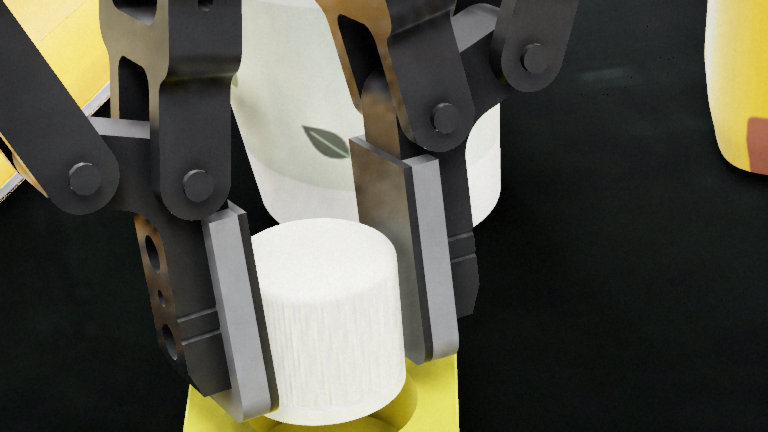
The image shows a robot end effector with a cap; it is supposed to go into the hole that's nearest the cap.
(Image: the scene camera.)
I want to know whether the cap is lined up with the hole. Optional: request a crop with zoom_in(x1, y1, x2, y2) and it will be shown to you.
zoom_in(160, 70, 510, 420)
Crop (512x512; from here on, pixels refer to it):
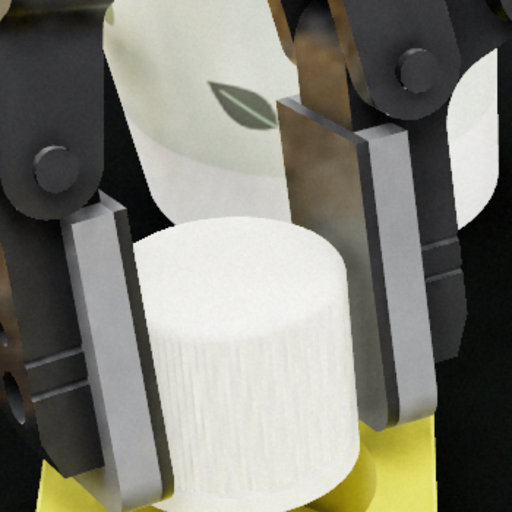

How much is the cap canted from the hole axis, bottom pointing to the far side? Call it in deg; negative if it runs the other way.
-5

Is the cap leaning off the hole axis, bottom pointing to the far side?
no

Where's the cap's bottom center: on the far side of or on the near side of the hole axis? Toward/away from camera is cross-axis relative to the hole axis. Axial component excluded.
far side

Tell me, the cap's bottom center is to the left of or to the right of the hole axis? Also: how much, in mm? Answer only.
left, 1 mm

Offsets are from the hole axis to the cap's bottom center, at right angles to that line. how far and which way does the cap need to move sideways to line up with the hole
1 mm right

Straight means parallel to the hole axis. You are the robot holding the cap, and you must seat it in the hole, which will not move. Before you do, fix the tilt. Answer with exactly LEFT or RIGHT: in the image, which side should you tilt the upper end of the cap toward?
RIGHT

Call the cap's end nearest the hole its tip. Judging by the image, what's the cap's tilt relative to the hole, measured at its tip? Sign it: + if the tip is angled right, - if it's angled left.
3°

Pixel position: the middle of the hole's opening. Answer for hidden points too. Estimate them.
(248, 479)

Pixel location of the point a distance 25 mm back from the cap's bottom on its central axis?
(222, 273)

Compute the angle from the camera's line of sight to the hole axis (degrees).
53 degrees

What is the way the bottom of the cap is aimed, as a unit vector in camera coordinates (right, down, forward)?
[0.07, 0.88, 0.47]

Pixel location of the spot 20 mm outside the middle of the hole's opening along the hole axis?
(243, 343)

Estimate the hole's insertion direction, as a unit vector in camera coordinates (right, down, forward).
[0.01, 0.84, 0.54]

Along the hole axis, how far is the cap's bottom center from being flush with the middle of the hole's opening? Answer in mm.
3 mm

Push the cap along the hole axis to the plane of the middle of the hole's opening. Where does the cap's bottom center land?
(240, 470)

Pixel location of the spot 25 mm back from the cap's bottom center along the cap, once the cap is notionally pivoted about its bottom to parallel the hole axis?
(233, 281)

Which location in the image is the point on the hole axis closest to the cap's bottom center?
(247, 462)
